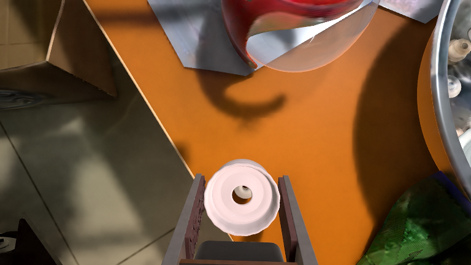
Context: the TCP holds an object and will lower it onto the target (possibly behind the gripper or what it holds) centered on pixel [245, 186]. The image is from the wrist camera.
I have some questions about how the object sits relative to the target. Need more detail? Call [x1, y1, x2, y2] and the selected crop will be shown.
[200, 150, 300, 250]
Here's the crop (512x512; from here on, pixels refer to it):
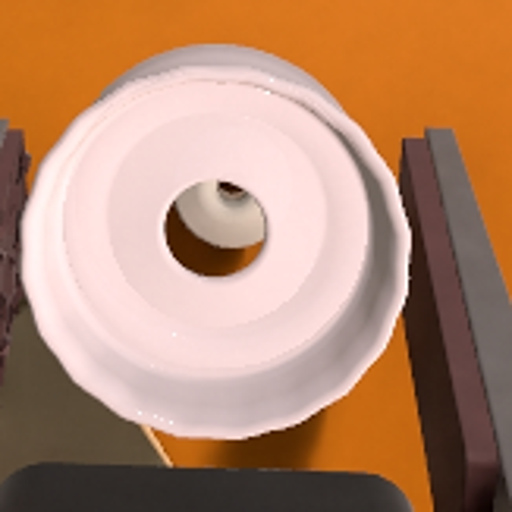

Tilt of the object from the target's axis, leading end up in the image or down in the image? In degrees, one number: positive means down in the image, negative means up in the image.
-13

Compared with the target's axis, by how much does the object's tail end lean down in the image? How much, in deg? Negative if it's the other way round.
+13

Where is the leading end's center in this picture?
(215,192)

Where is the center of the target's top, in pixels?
(232,186)

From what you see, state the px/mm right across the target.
7.1

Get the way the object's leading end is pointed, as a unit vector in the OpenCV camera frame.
[0.04, -0.14, 0.99]

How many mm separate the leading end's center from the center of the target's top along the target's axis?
Unclear from nearly end-on: roughly 0 to 14 mm. A look from the side would settle it.

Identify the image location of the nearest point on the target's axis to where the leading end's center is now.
(232,191)

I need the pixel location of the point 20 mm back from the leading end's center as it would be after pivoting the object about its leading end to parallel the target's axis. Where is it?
(213,212)

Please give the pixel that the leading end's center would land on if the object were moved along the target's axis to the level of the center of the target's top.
(216,187)

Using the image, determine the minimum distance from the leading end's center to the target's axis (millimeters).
2.3 mm
